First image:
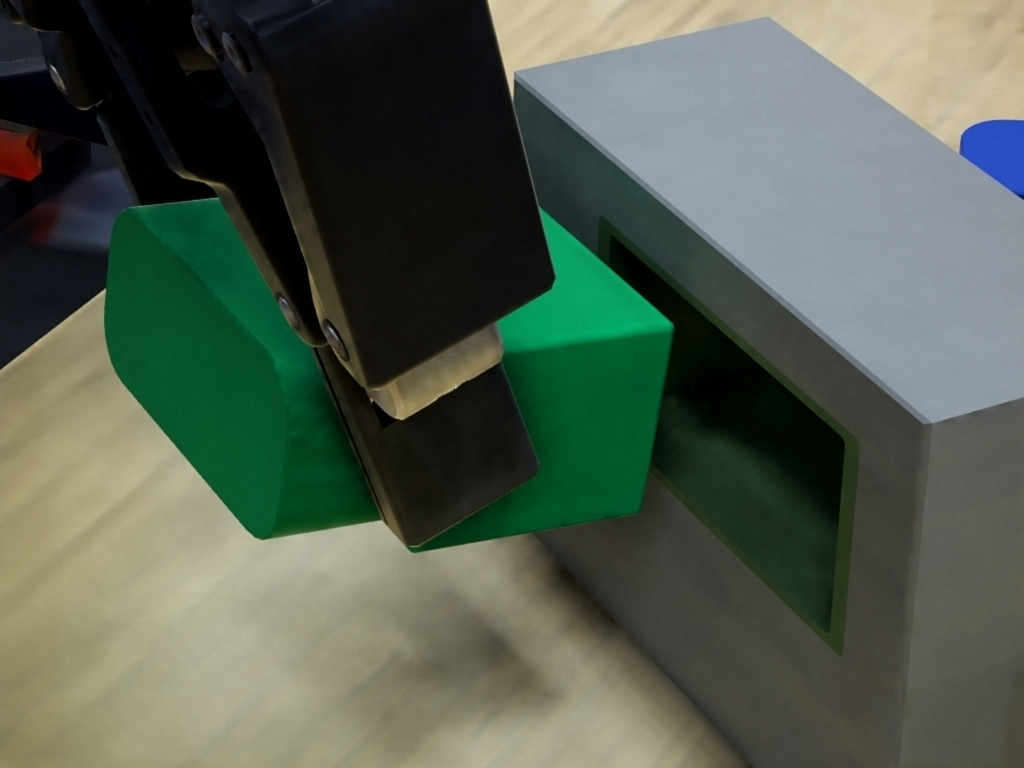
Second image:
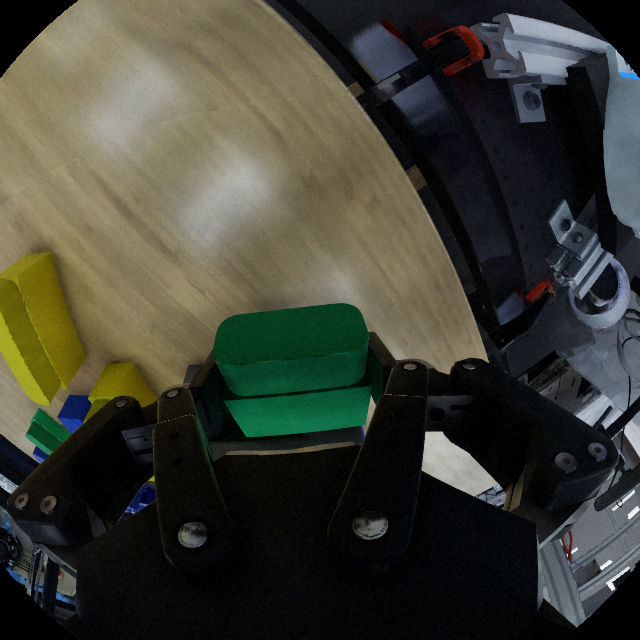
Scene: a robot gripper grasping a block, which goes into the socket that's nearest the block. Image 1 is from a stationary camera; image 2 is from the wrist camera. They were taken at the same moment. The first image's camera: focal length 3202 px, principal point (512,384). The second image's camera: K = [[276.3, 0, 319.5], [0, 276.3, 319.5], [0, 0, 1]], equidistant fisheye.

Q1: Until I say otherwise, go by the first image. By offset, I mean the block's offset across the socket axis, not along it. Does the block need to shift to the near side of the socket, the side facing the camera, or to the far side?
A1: near
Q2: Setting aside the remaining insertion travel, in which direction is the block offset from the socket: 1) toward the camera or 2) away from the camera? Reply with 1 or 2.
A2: 2
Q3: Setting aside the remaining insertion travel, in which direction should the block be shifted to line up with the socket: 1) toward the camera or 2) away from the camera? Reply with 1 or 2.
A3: 1
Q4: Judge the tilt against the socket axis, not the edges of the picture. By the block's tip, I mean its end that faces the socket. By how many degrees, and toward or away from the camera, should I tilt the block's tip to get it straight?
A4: 6 degrees, toward the camera.
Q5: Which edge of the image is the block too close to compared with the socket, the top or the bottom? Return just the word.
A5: top
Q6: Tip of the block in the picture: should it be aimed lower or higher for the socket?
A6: higher
